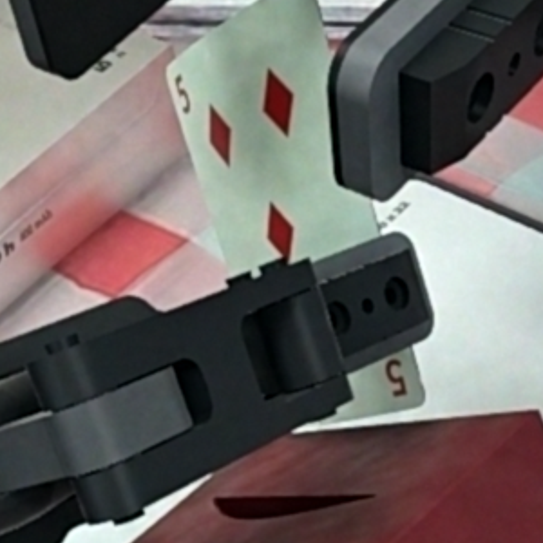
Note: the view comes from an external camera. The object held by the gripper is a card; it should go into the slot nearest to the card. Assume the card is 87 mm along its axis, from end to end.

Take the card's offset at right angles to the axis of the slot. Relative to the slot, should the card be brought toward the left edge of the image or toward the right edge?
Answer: It should be brought toward the left edge.

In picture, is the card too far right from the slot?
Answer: Yes

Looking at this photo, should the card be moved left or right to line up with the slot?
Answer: It should be moved left.

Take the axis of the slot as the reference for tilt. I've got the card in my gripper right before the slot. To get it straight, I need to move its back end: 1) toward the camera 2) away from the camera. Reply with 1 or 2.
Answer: 1

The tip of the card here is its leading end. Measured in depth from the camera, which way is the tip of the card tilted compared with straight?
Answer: Toward the camera

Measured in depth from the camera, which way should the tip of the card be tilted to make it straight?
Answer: Away from the camera

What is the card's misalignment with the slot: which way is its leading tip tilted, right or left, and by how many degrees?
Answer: Left, 12 degrees

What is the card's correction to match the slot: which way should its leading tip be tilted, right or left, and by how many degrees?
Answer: Right, 12 degrees

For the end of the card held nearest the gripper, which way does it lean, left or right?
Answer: right

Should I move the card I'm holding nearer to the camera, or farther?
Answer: I should move it nearer.

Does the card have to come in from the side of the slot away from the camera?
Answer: Yes
